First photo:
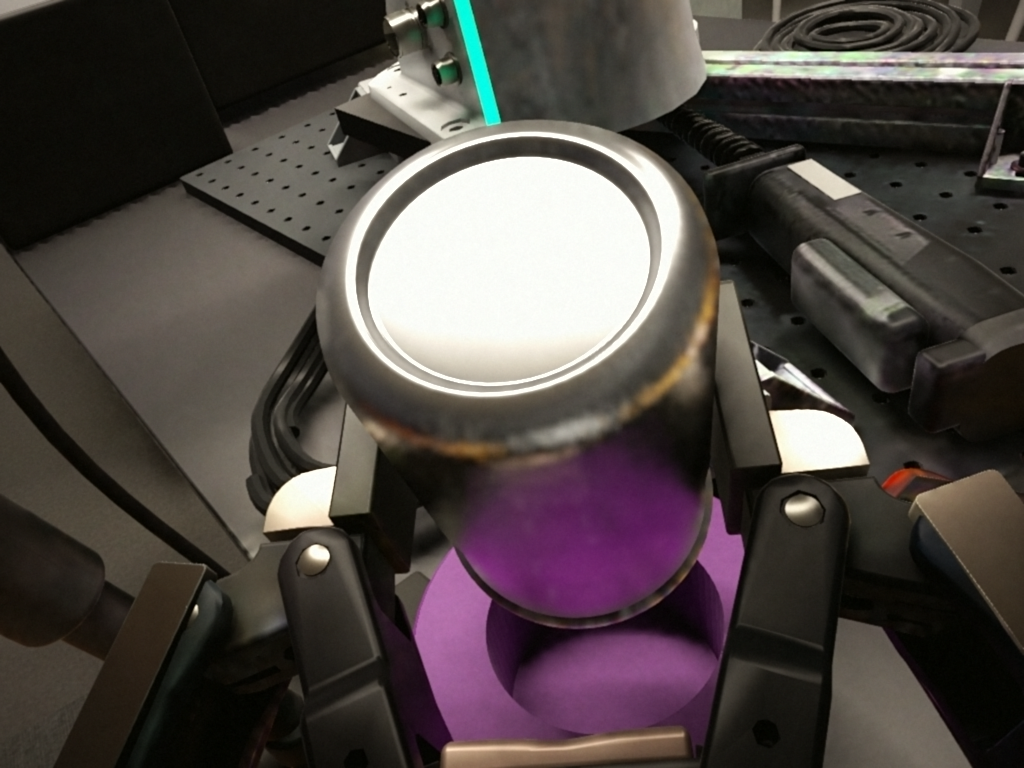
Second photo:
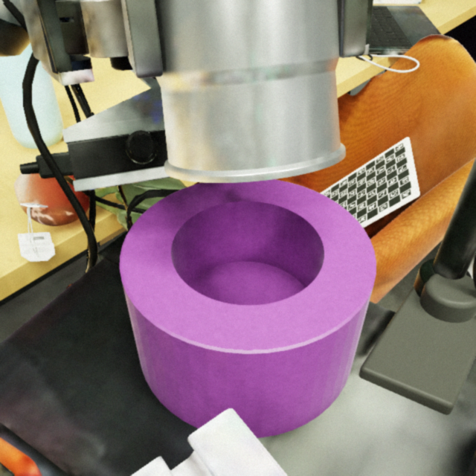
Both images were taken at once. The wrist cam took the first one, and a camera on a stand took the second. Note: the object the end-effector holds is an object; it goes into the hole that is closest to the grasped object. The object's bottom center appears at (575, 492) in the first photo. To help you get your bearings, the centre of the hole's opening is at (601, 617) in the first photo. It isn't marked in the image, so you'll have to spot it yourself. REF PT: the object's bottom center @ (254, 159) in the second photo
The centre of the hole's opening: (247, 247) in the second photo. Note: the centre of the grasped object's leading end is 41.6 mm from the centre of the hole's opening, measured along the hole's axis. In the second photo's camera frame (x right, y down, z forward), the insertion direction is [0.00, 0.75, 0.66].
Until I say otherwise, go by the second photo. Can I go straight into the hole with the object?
Not yet. Tilt the object's tail end 6° to the right and 20° toward the viewer, pivoting on its bottom. Move the object 2 mm to the left and 4 mm away from the viewer. Then push it straight in.
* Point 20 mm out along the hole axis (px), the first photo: (591, 567)
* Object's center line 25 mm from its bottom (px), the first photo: (561, 445)
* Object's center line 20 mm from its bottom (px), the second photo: (248, 95)
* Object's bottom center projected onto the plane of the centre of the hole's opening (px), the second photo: (251, 253)
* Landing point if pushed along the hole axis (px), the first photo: (598, 603)
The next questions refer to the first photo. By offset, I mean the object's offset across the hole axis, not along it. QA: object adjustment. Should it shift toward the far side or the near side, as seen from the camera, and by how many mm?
Near side, 4 mm
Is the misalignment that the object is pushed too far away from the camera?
Yes
